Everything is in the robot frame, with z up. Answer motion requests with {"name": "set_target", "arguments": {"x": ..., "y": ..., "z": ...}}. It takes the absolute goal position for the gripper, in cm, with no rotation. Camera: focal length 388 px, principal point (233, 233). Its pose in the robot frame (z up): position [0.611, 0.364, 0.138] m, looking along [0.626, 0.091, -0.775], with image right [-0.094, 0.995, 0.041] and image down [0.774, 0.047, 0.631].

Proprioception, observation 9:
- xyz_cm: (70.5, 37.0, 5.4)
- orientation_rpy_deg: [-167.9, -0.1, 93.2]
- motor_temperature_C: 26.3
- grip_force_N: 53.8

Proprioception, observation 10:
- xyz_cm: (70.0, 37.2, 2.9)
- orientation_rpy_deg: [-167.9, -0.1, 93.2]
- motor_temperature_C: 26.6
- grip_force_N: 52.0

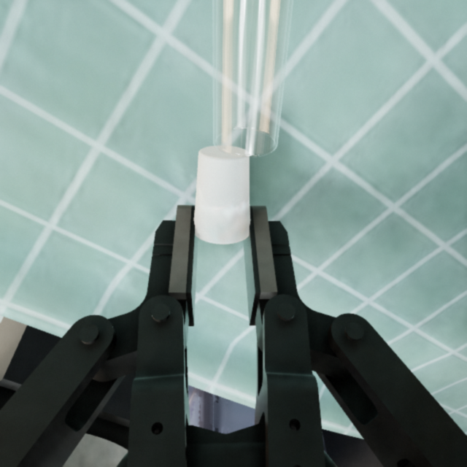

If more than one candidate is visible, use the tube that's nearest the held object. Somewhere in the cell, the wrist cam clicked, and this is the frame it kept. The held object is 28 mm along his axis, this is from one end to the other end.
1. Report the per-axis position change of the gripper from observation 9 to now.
(-0.5, 0.2, -2.5)

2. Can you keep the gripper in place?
{"name": "set_target", "arguments": {"x": 70.0, "y": 37.2, "z": 2.9}}

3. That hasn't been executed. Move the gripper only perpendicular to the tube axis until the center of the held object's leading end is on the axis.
{"name": "set_target", "arguments": {"x": 70.0, "y": 37.8, "z": 2.9}}
